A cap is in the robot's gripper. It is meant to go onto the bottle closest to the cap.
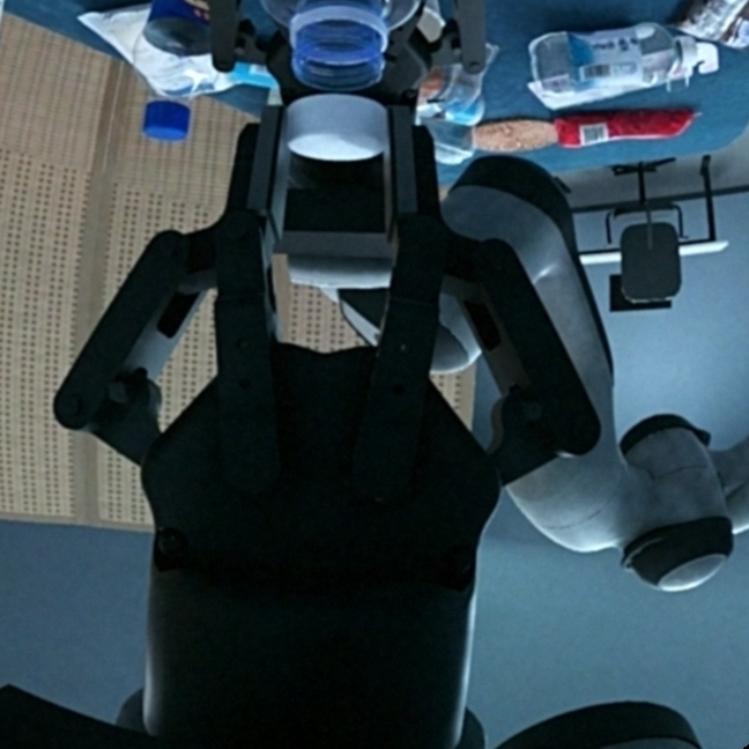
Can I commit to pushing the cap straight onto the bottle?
Not yet. Move the cap 6.1 mm closer to the camera. Then push it straight on.
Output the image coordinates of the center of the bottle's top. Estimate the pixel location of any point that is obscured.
(337, 74)
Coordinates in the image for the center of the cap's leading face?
(337, 112)
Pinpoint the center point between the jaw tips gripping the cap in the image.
(336, 138)
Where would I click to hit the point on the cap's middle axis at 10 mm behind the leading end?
(336, 142)
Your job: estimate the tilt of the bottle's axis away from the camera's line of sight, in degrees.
65°
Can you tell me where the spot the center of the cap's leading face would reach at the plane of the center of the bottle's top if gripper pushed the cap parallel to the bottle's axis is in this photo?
(338, 82)
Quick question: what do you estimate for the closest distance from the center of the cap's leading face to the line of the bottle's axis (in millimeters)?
6.1 mm
